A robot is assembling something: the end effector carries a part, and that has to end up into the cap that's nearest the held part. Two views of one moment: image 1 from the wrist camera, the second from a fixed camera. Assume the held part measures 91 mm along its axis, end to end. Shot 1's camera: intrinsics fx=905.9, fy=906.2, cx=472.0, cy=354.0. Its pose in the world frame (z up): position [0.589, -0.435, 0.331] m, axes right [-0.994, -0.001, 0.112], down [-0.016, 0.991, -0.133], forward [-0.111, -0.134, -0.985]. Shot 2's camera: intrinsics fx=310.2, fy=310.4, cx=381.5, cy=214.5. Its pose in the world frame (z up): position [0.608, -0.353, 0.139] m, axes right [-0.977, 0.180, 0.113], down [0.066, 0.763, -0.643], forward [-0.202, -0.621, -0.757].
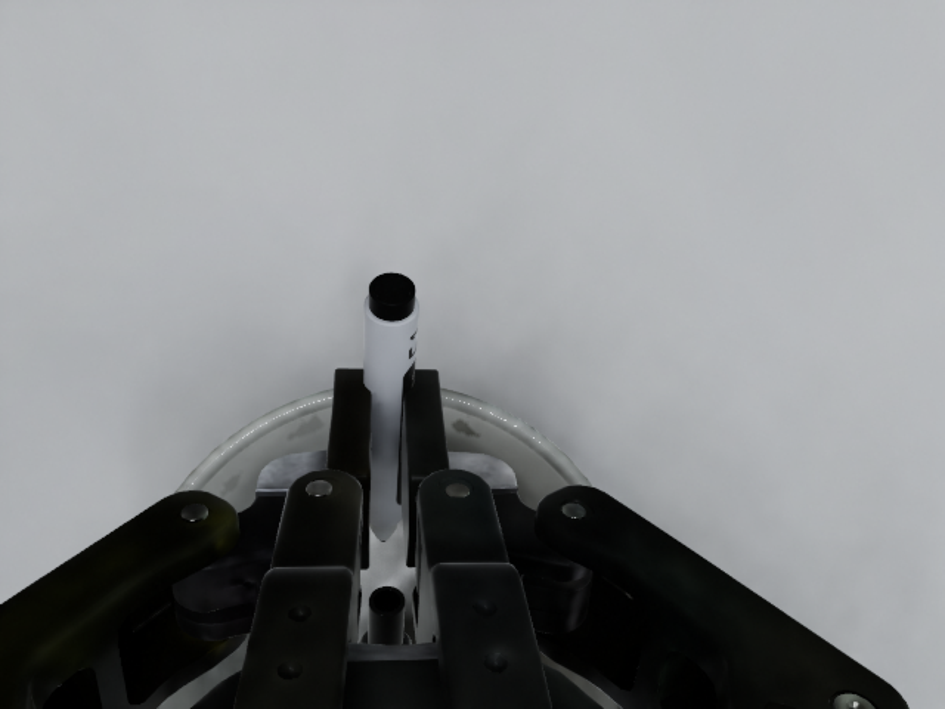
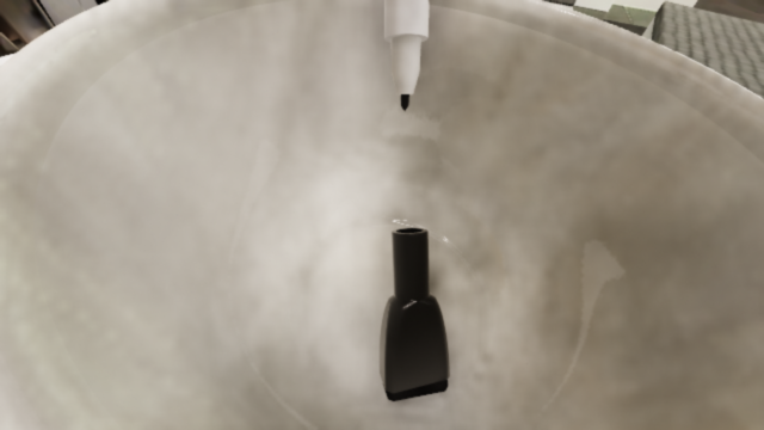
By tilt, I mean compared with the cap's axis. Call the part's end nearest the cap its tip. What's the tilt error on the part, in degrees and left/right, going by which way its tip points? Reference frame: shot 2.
3.3° left
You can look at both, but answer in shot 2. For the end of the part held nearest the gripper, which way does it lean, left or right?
right
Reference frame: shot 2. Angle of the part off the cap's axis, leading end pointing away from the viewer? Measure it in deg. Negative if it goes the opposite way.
11.4
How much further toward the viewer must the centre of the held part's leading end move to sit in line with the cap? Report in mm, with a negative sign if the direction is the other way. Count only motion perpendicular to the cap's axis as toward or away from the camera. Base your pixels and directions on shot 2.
-5.3
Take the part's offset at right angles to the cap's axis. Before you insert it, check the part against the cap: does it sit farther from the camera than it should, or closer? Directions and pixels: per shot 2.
Closer
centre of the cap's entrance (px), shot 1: (387, 600)
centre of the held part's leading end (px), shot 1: (383, 541)
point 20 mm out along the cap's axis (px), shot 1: (388, 553)
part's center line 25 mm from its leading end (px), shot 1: (385, 488)
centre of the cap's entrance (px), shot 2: (409, 230)
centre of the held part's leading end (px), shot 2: (404, 111)
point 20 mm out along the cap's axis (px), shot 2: (407, 157)
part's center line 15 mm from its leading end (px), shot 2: (405, 43)
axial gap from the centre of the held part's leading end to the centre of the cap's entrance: 30.7 mm
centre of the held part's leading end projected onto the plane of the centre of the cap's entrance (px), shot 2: (408, 234)
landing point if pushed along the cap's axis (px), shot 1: (380, 616)
